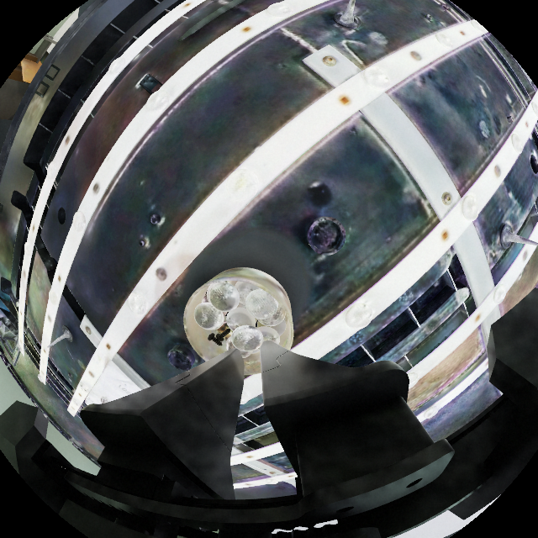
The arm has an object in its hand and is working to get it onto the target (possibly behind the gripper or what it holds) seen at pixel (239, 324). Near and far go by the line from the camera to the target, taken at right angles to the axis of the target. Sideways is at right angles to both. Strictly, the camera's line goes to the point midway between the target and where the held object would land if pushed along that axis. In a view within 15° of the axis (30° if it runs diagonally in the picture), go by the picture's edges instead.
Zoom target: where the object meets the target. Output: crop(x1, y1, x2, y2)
crop(190, 290, 290, 390)
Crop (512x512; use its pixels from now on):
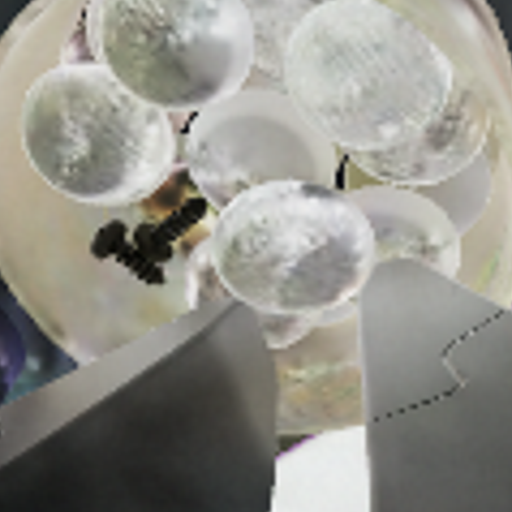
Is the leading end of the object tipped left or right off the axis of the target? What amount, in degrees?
left, 11°
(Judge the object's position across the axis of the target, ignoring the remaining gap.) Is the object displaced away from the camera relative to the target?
Yes
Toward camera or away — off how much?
1 mm away from the camera.
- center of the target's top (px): [254, 174]
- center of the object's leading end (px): [292, 243]
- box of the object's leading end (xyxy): [210, 177, 375, 303]
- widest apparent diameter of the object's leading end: 165 px
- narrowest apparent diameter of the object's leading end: 125 px
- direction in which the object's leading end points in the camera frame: [-0.07, -0.37, 0.93]
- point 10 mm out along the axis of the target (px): [231, 226]
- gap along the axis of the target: 7 mm
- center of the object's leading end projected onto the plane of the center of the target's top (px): [304, 207]
